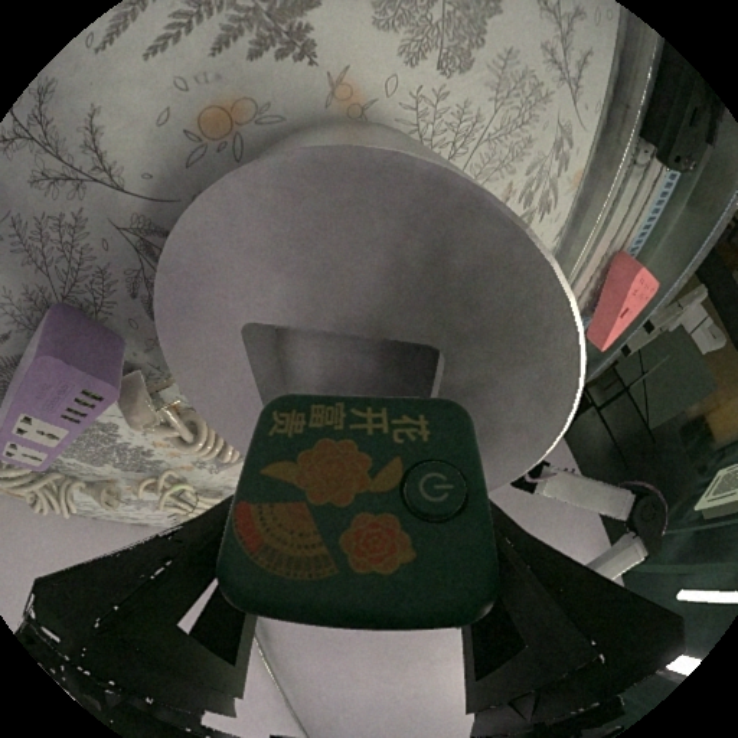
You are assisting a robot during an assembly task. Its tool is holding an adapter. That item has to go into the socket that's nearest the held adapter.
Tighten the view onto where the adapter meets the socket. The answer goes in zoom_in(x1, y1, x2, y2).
zoom_in(130, 250, 570, 690)
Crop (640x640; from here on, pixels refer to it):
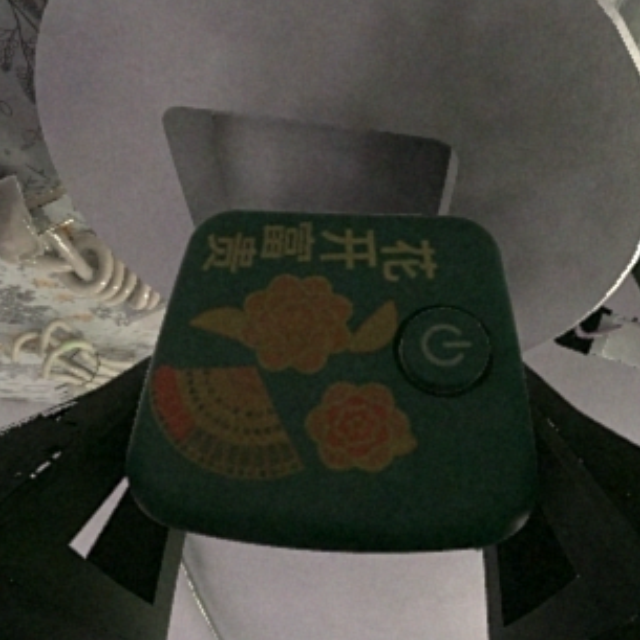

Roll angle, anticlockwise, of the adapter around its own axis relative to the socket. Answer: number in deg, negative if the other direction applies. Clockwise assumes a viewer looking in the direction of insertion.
+1

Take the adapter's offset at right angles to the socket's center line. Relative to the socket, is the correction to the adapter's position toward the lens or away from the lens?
Toward the lens

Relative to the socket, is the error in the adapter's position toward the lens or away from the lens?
Away from the lens

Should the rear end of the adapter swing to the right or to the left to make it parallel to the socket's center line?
Left

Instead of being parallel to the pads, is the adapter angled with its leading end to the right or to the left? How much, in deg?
0°
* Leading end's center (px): [345, 285]
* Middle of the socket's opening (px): [304, 230]
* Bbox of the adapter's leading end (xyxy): [216, 201, 475, 338]
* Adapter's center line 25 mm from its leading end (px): [340, 387]
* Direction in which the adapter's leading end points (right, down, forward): [0.04, -0.68, 0.73]
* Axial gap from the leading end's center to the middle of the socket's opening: 5 mm
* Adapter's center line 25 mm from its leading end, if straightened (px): [318, 383]
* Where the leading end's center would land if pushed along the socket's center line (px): [350, 269]
